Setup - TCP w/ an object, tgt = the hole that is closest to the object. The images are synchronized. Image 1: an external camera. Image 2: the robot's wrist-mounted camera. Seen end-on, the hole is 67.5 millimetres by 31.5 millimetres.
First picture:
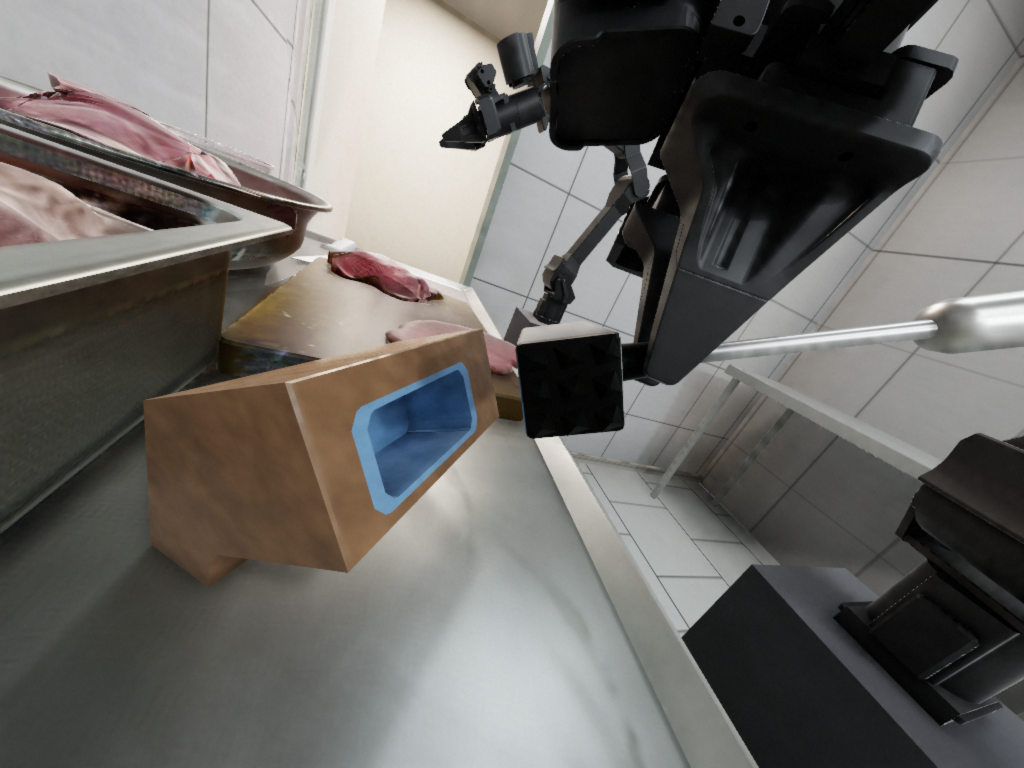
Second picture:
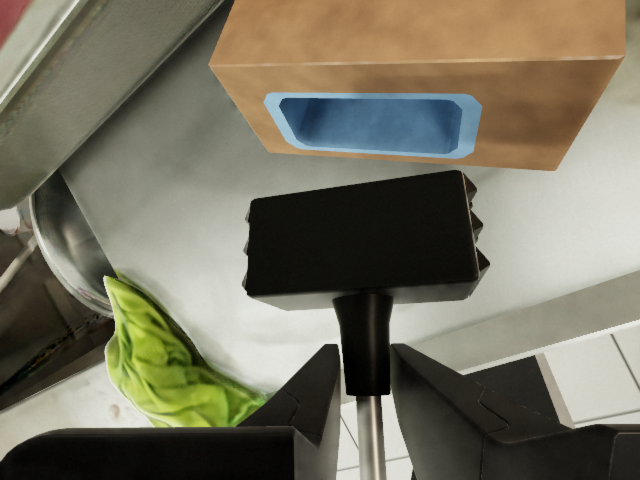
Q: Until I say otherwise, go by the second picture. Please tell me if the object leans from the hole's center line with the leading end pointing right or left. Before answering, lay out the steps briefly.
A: Leading end at [357, 203]
50 mm back along its center line: [367, 374]
If it were straight, that would be at [319, 368]
The difference has a component of 47.9 px right
At about 3.73 px/mm, that's 47.9 / 3.73 = 12.8 mm
Its back end leans asin(12.8 / 50) = 15° that way, so its leading end points left
Final answer: left
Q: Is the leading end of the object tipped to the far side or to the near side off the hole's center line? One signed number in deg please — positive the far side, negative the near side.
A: +2
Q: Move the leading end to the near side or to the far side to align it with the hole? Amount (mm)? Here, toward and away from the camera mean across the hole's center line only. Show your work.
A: The second picture: leading end at [357, 203], hole at [367, 126]
The first picture: leading end at [522, 373], hole at [432, 422]
Let g be the gap along the axis, d the offset away from the second picture's camera, and s the offset to the right in the second picture
s ≈ 2.6 mm
In the second picture it looks 22.9 mm out along the axis: 0.82 g + 0.58 d - 0.01 s = 22.9
In the first picture it looks -16.7 mm across the axis (down is positive): 1.0 d - 0.06 s = -16.7
Solving: g = 39.7 mm, d = -16.5 mm
Final answer: far side, 16.5 mm
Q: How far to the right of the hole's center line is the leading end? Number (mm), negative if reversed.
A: +2.6
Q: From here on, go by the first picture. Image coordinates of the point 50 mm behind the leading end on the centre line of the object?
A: [657, 358]
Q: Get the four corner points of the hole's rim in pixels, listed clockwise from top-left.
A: [363, 415], [461, 367], [473, 426], [389, 505]
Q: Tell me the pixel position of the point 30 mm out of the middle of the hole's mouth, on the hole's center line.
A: [500, 418]
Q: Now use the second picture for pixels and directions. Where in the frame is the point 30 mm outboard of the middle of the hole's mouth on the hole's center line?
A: [350, 196]
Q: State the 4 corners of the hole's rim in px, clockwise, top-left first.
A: [274, 97], [463, 99], [456, 154], [300, 145]
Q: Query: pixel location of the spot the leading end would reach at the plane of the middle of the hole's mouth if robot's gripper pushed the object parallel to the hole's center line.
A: [381, 100]
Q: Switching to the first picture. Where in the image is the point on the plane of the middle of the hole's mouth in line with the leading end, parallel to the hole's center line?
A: [433, 382]
